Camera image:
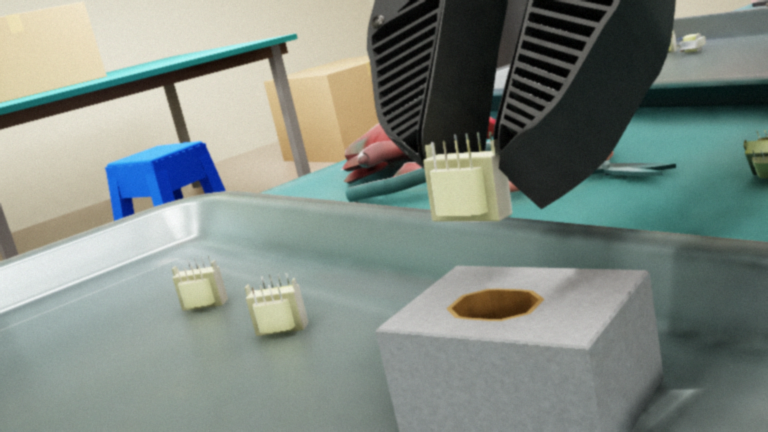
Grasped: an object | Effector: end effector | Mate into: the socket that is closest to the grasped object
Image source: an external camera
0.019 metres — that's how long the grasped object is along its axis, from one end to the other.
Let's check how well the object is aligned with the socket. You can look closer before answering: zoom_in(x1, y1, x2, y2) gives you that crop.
zoom_in(390, 150, 670, 430)
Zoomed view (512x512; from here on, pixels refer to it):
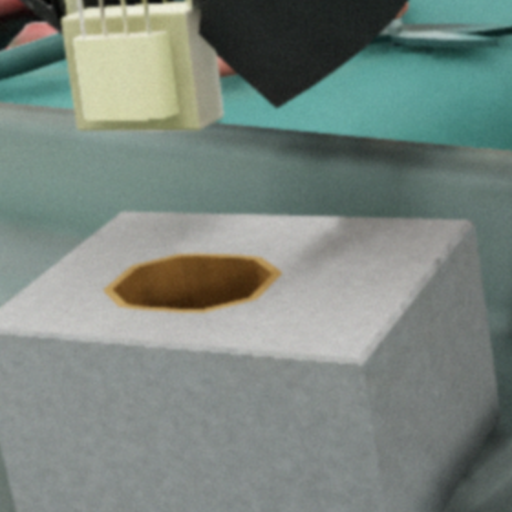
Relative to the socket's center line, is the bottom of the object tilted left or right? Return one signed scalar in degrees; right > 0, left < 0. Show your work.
Bottom at (149, 125)
10 mm back along its center line: (139, 45)
If it were straight, that would be at (134, 48)
The difference has a component of 4.7 px right
At about 8.27 px/mm, that's 4.7 / 8.27 = 0.6 mm
Its rear end leans asin(0.6 / 10) = 3° that way, so its bottom points left
=> -3
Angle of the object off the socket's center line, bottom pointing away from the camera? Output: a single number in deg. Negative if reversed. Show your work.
If it were straight, the object would be seen about 73° from end-on
It's seen about 78° from end-on
Its rear end leans 78 - 73 = 5° farther from the camera, so its bottom points closer to the camera
=> -5
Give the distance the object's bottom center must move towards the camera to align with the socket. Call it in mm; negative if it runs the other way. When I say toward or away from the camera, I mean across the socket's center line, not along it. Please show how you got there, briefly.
Bottom at (149, 125), socket at (191, 281)
Gap along the axis ≈ 21.8 mm
Pushed straight in, it lands at (181, 286)
Its miss has a component of 3.2 px closer to the camera
Scale that way ≈ 3.09 px/mm
Offset = 3.2 / 3.09 = 1.0 mm
=> -1.0
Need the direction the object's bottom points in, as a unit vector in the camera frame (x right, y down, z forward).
[0.15, 0.97, 0.19]
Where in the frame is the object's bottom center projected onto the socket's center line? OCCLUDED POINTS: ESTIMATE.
(159, 121)
